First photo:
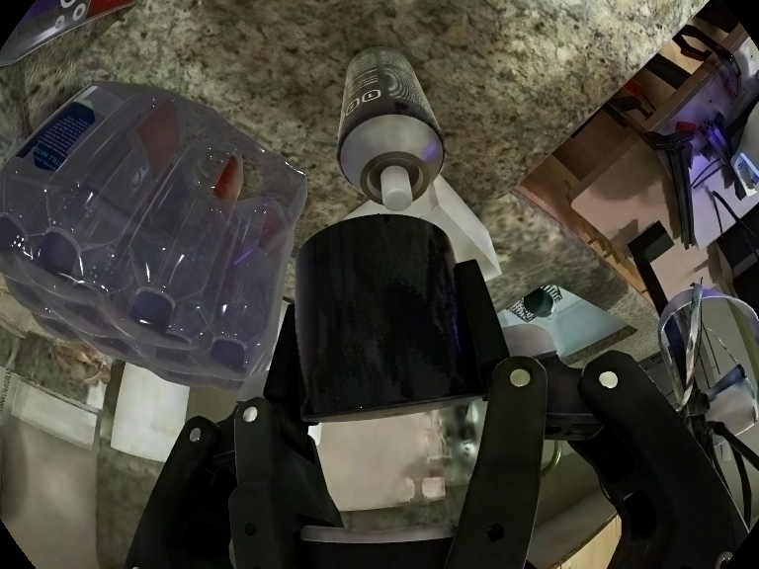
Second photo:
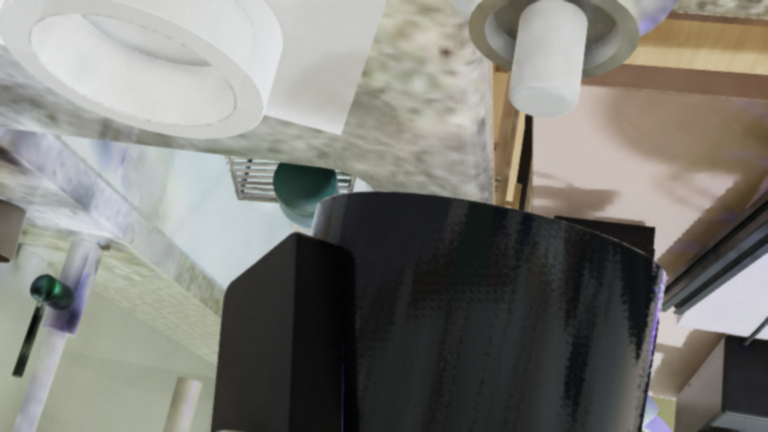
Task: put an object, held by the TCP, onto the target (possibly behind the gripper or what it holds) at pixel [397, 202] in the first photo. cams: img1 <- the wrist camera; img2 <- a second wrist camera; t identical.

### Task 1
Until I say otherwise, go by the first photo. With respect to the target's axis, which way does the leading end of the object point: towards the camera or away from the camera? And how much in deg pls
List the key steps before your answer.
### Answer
If it were straight, the object would be seen about 53° from end-on
It's seen about 59° from end-on
Its tail end leans 59 - 53 = 6° away from the camera, so its leading end points towards the camera
So: Towards, 6°
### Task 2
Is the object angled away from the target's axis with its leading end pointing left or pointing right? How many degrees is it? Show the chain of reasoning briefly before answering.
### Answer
Leading end at [374, 265]
30 mm back along its center line: [386, 354]
If it were straight, that would be at [377, 351]
The difference has a component of 8.7 px right
At about 3.51 px/mm, that's 8.7 / 3.51 = 2.5 mm
Its tail end leans asin(2.5 / 30) = 5° that way, so its leading end points left
So: Left, 5°
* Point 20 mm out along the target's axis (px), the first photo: [401, 240]
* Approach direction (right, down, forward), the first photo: [-0.04, -0.84, 0.55]
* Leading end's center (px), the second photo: [485, 247]
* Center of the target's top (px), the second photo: [541, 103]
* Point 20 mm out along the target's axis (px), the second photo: [526, 209]
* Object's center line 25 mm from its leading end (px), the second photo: [451, 414]
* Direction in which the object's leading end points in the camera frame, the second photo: [0.22, -0.95, 0.22]
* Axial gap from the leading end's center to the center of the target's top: 30.6 mm
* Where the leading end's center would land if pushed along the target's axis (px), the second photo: [513, 74]
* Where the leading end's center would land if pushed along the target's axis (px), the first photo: [372, 203]
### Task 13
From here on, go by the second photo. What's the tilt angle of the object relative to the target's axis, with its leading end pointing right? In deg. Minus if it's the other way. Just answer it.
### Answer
2
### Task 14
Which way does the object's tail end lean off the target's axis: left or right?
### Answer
Left
